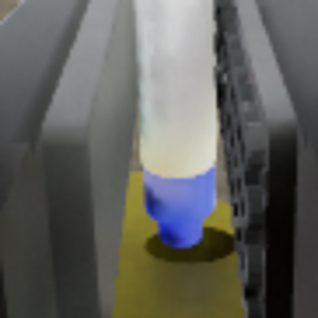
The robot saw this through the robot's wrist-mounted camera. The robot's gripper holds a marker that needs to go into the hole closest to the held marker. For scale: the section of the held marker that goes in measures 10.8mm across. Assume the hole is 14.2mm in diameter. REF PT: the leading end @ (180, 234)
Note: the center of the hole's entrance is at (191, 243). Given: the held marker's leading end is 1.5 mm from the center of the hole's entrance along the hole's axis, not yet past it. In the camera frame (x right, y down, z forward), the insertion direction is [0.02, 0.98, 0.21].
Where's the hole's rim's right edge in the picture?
(238, 242)
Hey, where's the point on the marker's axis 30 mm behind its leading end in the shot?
(175, 52)
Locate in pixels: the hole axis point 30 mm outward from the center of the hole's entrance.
(186, 50)
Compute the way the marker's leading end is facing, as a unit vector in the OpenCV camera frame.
[0.01, 0.91, 0.40]
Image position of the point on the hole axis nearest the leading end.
(191, 234)
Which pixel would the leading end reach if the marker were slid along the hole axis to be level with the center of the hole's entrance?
(180, 243)
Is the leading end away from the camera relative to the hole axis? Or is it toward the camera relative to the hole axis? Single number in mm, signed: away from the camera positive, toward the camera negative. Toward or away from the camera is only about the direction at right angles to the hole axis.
0.1
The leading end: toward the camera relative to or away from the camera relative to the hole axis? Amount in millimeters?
away, 0.1 mm
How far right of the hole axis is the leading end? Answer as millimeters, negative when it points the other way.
-1.6
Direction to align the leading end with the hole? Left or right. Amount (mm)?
right, 1.6 mm
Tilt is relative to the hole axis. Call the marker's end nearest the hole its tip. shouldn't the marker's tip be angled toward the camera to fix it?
yes
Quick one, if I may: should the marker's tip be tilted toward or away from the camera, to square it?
Toward
